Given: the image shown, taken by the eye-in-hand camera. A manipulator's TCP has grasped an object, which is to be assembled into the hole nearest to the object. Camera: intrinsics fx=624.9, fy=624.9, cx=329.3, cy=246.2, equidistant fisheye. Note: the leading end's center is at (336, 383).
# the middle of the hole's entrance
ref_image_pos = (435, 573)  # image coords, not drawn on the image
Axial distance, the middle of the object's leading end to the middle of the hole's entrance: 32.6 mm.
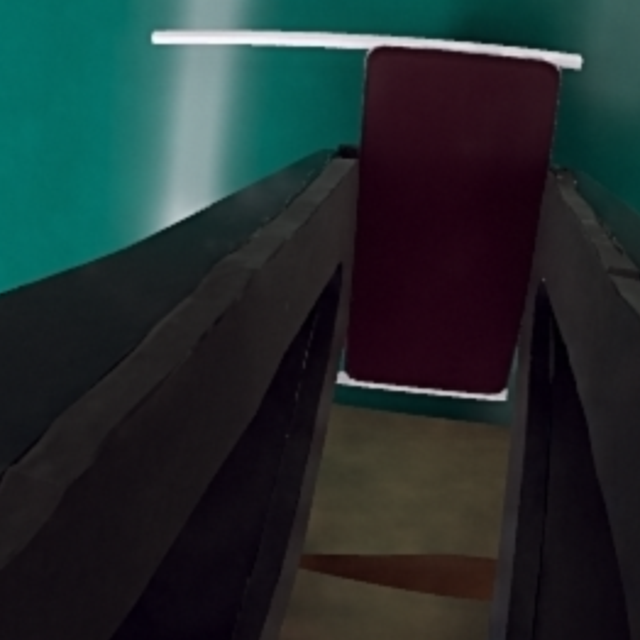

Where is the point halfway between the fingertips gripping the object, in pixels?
(448, 202)
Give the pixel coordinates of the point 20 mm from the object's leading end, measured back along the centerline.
(347, 237)
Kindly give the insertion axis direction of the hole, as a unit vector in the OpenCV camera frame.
[-0.02, 0.87, 0.48]
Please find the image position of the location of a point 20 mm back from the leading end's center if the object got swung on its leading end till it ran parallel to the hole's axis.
(340, 250)
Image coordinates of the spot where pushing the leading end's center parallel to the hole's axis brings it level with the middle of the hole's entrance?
(330, 526)
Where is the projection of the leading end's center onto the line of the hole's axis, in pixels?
(472, 435)
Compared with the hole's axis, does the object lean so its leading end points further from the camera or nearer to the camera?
Nearer
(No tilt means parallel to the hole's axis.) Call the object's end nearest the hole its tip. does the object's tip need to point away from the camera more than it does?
yes
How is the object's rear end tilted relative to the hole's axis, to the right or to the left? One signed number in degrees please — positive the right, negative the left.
0
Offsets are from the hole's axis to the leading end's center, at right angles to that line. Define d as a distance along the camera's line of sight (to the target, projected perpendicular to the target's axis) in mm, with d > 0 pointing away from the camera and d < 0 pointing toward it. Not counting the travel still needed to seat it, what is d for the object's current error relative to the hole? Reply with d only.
6.6
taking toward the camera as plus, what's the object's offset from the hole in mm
-6.6 mm
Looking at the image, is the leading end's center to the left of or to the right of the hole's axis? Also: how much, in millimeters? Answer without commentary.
18.1 mm left
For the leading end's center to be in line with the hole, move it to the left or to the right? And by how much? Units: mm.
18.1 mm right
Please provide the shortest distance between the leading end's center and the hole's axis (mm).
19.3
